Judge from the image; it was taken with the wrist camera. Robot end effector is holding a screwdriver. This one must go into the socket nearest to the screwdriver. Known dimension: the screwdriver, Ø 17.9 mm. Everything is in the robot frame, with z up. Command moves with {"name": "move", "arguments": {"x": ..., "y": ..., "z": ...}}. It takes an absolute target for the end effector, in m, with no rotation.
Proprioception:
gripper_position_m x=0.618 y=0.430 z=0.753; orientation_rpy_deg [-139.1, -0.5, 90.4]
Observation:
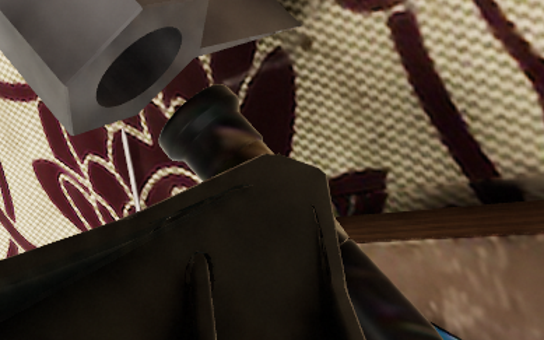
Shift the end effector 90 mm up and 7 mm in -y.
{"name": "move", "arguments": {"x": 0.618, "y": 0.423, "z": 0.843}}
